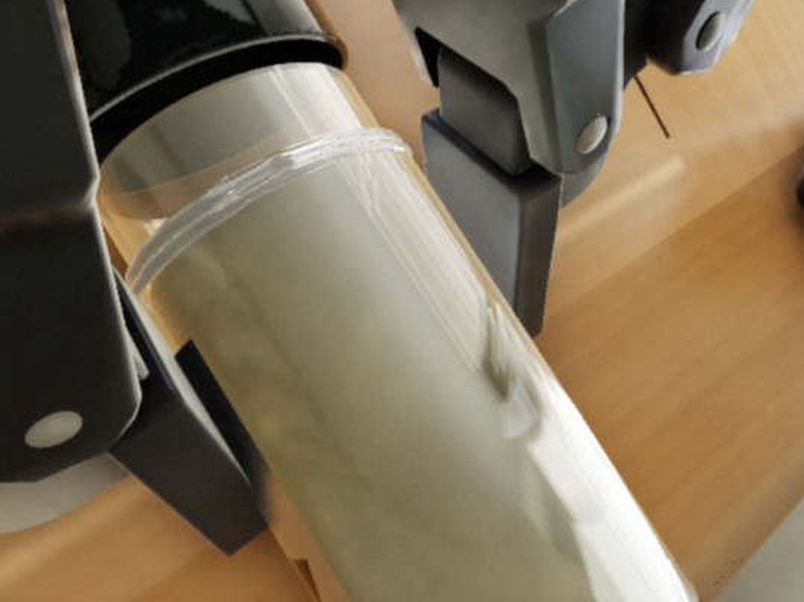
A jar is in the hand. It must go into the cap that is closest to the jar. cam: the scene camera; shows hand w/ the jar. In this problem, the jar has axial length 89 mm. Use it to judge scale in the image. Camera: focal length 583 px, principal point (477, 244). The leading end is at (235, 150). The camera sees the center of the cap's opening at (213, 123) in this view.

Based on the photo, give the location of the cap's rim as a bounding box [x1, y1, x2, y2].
[51, 39, 342, 195]
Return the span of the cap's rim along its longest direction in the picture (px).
316 px
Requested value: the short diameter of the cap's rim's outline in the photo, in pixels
102 px
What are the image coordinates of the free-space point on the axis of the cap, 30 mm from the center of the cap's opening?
(319, 300)
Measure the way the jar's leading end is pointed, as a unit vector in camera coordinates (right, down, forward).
[-0.55, -0.84, 0.06]
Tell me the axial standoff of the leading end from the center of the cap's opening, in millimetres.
4.7 mm
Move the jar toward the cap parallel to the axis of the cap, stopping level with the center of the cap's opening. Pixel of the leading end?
(218, 122)
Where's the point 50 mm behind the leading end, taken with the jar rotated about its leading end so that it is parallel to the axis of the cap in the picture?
(407, 437)
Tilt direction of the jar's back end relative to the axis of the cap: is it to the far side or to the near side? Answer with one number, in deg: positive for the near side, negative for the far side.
+7.7
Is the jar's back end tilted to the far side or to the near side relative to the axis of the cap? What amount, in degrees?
near side, 7.7 degrees
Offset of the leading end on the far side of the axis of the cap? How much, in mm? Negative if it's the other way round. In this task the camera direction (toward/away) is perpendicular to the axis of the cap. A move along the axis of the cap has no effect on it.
+0.6
